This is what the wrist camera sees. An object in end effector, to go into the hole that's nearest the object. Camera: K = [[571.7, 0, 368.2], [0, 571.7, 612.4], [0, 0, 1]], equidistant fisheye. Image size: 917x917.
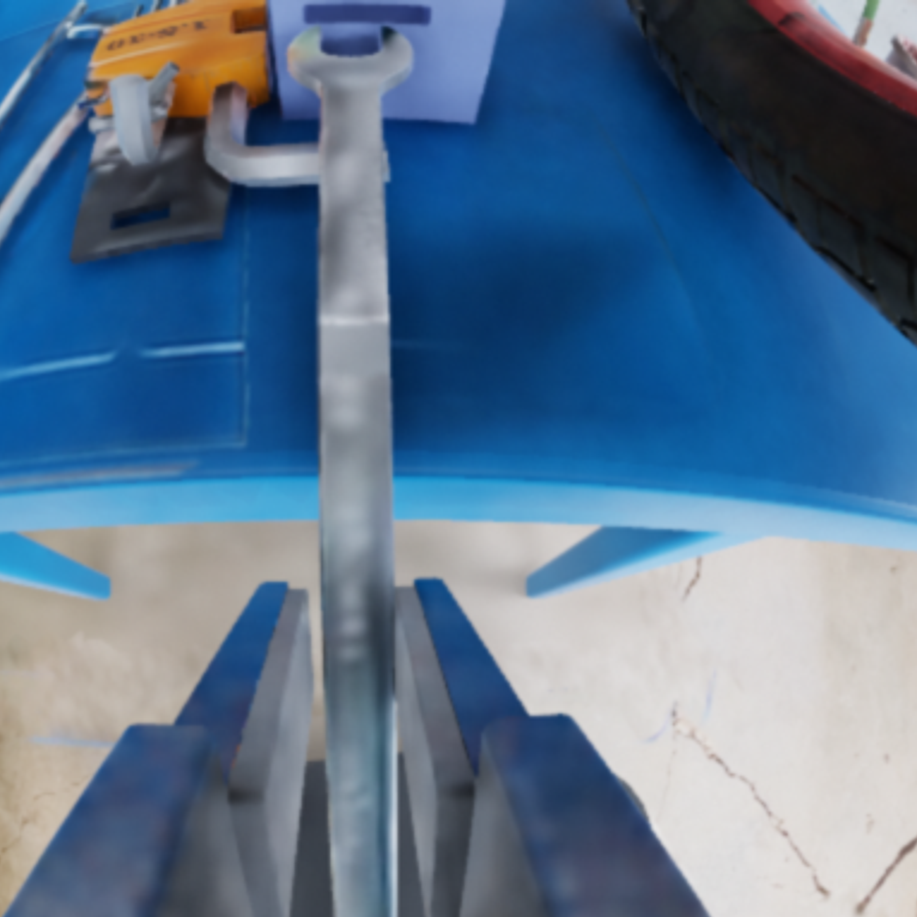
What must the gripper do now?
Tilt the object's tail end 5 degrees to the near side, pivoting on its leading end. Move the object 0.4 cm right and 0.5 cm to the near side. Then guide it straight in.

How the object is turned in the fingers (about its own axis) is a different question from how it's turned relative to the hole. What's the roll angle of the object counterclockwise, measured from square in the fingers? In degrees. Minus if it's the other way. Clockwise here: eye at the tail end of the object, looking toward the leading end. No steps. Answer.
-1

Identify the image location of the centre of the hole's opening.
(367, 13)

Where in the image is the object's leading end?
(350, 30)

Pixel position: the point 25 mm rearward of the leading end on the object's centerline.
(350, 87)

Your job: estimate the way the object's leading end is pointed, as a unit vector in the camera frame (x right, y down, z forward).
[-0.02, -1.00, -0.05]

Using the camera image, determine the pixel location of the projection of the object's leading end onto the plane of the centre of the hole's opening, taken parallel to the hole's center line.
(350, 29)
